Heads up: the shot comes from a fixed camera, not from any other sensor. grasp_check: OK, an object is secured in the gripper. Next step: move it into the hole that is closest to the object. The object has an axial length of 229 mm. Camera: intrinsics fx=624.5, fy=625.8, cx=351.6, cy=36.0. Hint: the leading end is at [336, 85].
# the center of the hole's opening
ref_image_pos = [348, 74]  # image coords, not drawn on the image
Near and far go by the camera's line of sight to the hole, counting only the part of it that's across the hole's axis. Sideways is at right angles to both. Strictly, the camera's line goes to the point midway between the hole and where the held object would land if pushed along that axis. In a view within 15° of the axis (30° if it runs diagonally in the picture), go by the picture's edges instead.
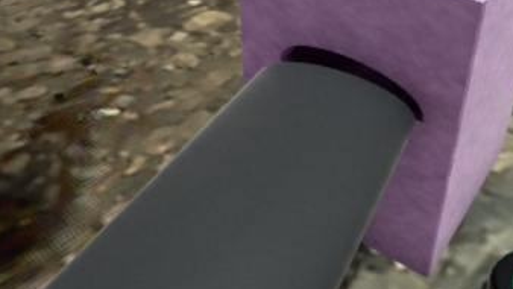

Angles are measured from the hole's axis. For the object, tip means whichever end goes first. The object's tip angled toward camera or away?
away
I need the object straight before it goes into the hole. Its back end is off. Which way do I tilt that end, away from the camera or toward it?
Away from the camera.
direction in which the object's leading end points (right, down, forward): [0.34, -0.41, 0.85]
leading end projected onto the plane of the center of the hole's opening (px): [349, 72]
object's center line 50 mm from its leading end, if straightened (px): [176, 242]
